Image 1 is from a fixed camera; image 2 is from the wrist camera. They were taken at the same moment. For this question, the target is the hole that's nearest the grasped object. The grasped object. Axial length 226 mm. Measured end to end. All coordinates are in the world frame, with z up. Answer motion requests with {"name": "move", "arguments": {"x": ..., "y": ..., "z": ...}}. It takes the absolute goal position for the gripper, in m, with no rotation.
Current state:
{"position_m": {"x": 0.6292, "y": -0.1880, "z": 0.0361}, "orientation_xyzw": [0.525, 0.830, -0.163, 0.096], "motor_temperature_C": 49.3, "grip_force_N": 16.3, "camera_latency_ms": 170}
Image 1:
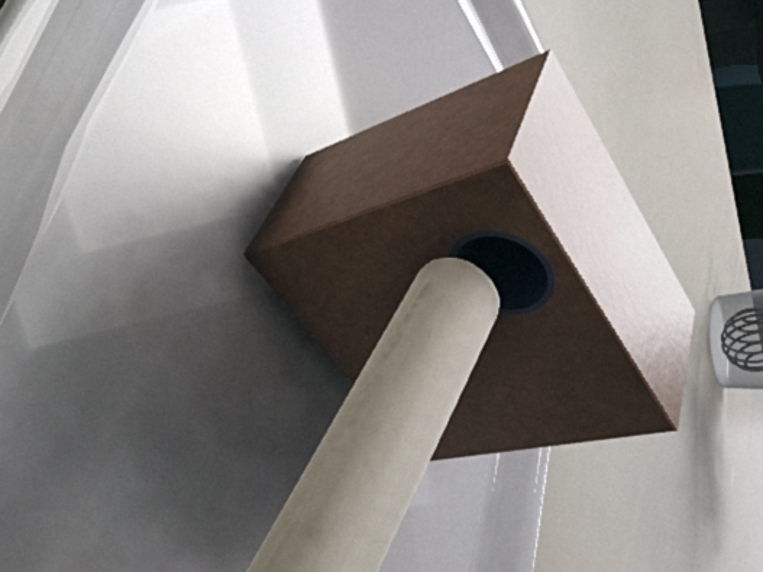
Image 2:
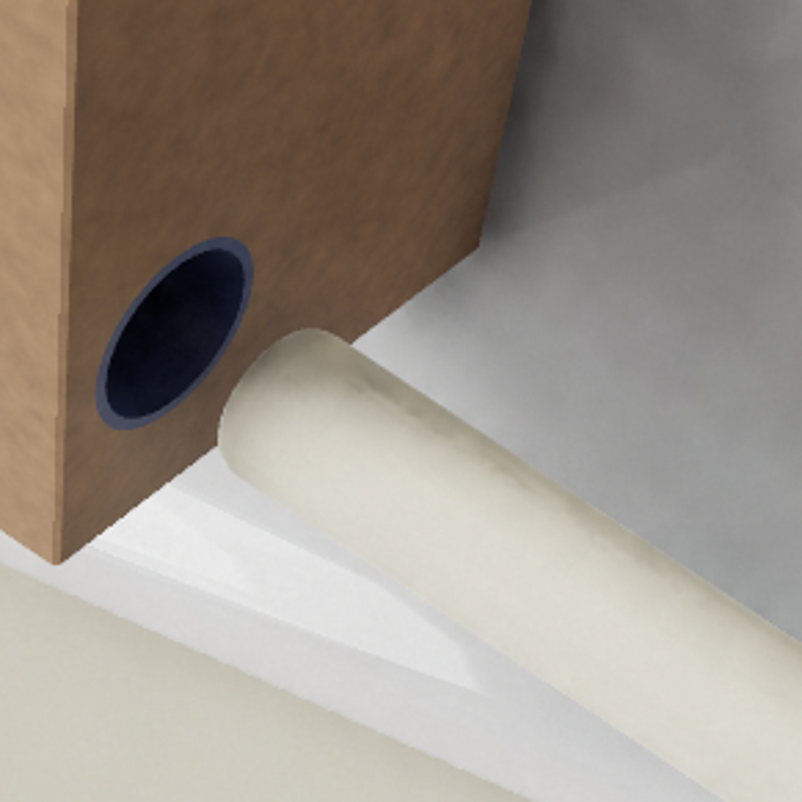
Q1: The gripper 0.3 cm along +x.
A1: {"name": "move", "arguments": {"x": 0.6322, "y": -0.1880, "z": 0.0361}}
